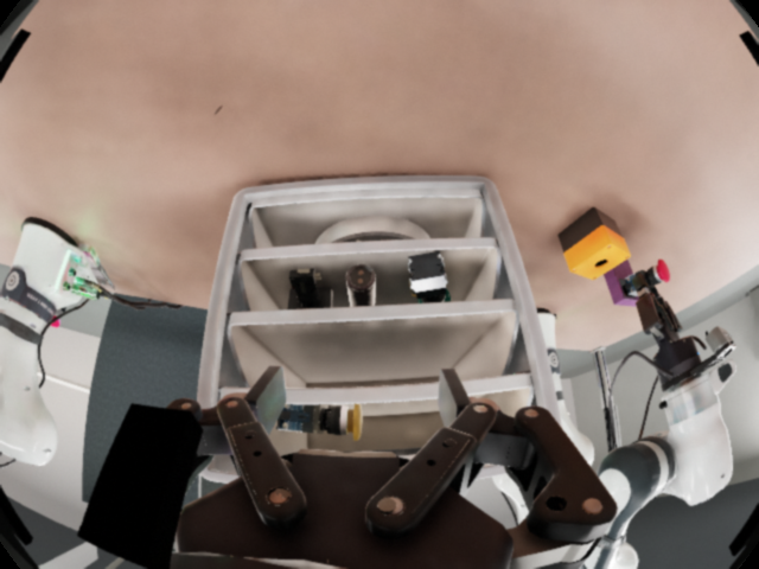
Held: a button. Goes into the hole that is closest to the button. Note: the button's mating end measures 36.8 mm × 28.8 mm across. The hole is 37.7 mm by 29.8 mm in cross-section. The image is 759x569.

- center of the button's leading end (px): (629, 288)
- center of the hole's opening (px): (627, 288)
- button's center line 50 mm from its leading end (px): (652, 276)
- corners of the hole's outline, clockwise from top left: (619, 279), (629, 281), (635, 296), (625, 295)
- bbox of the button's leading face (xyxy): [622, 279, 635, 296]
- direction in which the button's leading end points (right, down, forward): [-0.28, 0.37, 0.89]
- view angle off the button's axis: 65°
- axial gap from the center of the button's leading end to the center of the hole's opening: 2 mm
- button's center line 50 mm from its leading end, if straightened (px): (651, 273)
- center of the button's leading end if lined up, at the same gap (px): (628, 287)

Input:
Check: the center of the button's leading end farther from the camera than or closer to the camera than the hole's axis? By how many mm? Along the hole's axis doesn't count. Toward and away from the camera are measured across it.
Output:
Unclear from this view: probably between 11 mm closer and 11 mm farther. A closer look or another angle would help.

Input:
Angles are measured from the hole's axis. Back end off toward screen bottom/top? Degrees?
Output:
Toward screen bottom, 6°

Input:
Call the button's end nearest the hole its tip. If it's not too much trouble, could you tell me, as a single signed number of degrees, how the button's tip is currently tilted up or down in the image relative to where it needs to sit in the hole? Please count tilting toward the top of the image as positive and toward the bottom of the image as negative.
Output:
+6°

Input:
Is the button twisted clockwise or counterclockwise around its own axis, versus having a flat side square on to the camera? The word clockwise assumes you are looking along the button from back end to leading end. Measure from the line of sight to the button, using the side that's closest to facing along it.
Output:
clockwise
